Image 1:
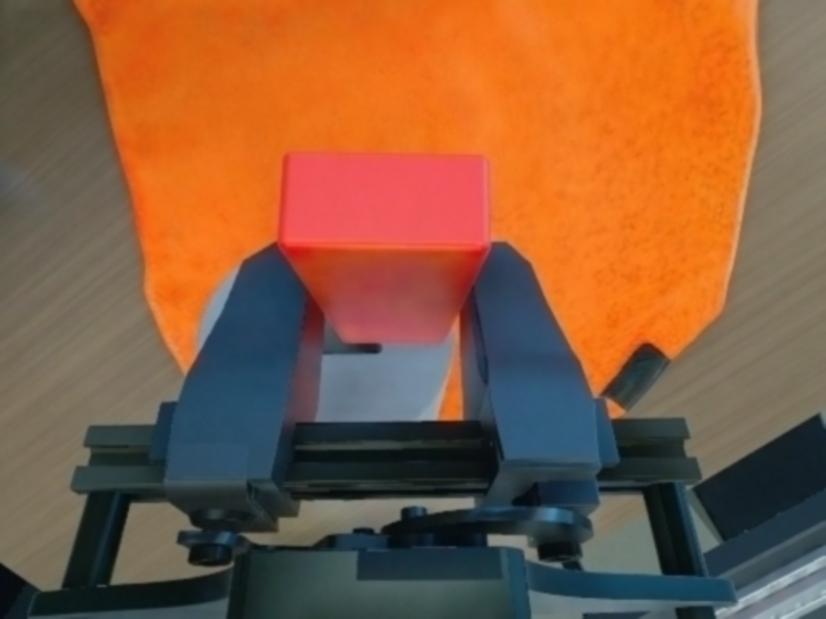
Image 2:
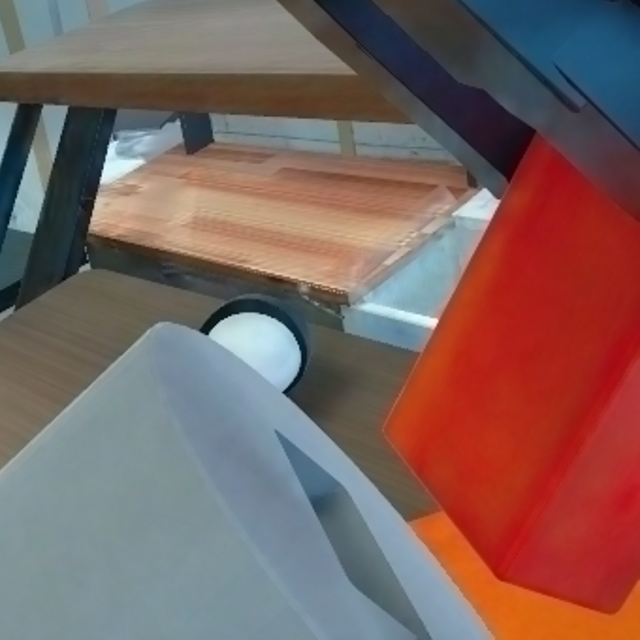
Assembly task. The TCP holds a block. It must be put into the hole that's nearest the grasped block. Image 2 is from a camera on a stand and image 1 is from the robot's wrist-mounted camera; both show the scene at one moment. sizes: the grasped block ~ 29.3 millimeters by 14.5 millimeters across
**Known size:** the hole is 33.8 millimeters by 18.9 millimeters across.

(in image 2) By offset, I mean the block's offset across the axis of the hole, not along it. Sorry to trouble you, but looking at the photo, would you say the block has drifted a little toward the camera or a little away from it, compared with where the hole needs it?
toward

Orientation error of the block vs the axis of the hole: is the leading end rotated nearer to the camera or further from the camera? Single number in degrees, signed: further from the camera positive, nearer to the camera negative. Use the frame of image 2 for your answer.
+13

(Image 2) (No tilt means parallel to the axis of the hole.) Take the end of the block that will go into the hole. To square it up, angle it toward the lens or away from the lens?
Toward the lens

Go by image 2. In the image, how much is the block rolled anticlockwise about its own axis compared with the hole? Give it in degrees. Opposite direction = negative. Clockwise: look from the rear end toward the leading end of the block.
-3

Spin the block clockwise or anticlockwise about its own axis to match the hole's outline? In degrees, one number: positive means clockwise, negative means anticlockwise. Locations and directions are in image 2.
-3

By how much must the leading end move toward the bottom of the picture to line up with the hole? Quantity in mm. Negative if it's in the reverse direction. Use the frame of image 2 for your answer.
-8.3

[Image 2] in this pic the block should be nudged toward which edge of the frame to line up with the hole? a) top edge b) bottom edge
a

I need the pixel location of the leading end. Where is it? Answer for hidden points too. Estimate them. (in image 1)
(394, 319)

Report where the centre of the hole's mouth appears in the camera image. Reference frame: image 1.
(328, 328)

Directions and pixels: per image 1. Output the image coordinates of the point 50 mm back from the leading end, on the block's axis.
(390, 271)

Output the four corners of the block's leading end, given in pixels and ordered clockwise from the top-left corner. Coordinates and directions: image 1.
(344, 294), (445, 295), (445, 345), (342, 343)

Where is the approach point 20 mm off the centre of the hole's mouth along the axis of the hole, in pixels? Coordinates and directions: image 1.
(325, 292)

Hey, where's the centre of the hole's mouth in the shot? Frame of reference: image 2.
(347, 528)

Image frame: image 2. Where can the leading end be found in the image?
(481, 515)

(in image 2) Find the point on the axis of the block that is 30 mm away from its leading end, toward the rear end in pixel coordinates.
(607, 293)

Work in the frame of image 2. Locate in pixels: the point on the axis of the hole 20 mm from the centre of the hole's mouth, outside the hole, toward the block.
(453, 443)

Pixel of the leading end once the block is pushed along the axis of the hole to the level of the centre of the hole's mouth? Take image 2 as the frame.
(364, 606)

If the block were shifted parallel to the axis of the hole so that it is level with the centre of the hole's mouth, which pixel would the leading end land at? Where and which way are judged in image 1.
(391, 351)

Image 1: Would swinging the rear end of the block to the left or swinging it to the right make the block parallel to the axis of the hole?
Right

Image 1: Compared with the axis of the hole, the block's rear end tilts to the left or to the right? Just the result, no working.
Left

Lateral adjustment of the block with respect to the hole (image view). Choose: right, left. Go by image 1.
Left

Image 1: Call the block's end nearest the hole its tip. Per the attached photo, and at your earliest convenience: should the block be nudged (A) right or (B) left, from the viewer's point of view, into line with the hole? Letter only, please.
B
